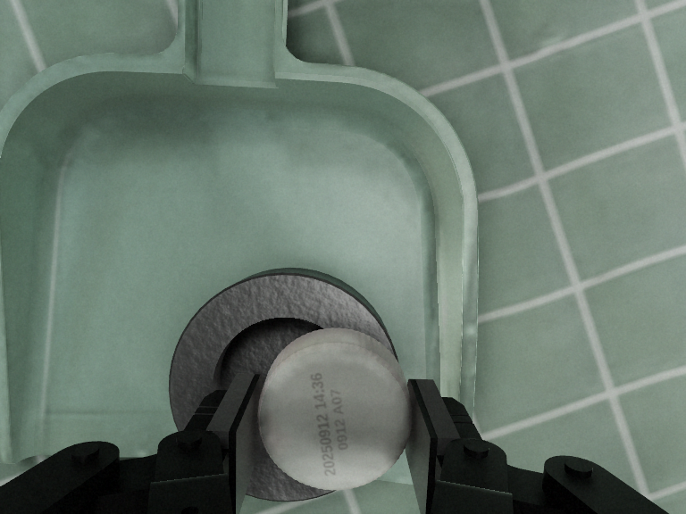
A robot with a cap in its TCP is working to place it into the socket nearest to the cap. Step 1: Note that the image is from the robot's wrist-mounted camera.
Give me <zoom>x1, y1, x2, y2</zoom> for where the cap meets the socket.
<zoom>40, 104, 450, 514</zoom>
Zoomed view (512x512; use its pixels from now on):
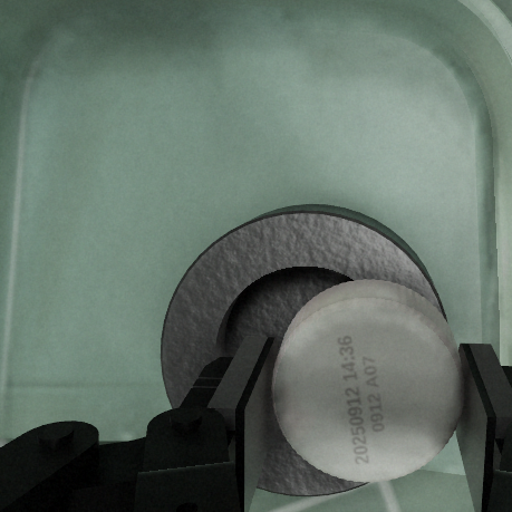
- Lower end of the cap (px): (369, 365)
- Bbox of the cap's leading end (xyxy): [279, 278, 458, 448]
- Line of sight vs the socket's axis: 18.2 degrees
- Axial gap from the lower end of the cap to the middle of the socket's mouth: 3.1 mm
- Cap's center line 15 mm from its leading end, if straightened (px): (368, 388)
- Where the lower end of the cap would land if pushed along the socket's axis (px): (369, 361)
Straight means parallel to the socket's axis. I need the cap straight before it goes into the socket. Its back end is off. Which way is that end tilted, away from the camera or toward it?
Away from the camera.
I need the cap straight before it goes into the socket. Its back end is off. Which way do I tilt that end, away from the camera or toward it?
Toward the camera.
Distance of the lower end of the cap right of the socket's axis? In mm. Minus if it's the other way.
15.0
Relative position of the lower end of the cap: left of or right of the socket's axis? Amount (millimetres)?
Right, 15.0 mm
